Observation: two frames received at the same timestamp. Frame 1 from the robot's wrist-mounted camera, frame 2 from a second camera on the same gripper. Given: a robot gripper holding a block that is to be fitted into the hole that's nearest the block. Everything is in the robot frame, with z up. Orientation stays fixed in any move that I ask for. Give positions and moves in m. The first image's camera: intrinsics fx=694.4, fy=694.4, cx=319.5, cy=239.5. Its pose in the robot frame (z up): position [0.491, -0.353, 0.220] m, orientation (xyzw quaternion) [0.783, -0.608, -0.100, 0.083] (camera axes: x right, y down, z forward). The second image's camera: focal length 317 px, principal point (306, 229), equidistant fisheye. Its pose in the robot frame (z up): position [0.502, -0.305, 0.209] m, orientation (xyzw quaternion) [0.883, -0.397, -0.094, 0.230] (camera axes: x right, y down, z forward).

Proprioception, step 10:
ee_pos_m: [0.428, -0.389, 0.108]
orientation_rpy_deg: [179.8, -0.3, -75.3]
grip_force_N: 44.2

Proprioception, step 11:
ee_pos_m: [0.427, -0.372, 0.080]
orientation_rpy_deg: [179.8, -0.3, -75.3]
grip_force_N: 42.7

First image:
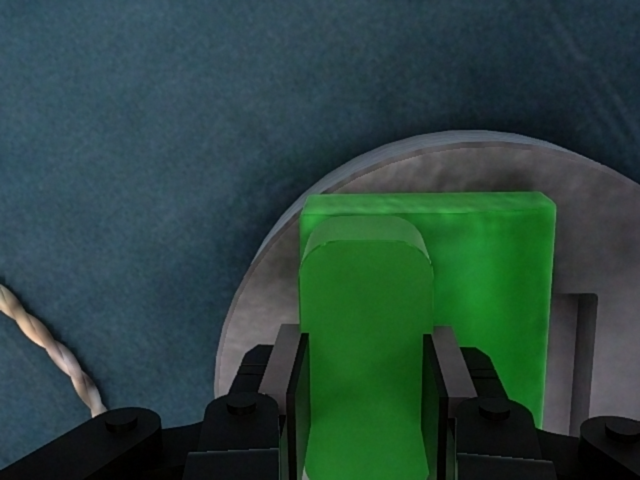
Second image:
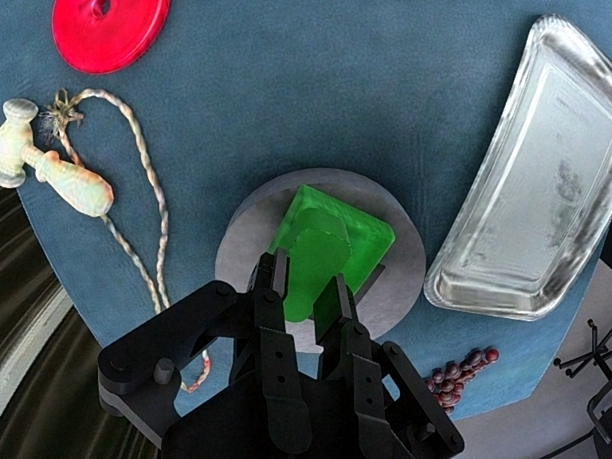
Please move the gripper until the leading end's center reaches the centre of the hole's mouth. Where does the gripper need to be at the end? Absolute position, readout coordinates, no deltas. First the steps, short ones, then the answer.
Now at [0.427, -0.372, 0.080]
Move by [-0.026, -0.024, -0.002]
x: 0.427 - 0.026 = 0.401
y: -0.372 - 0.024 = -0.396
z: 0.080 - 0.002 = 0.078
Answer: [0.401, -0.396, 0.078]

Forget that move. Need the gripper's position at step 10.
[0.428, -0.389, 0.108]
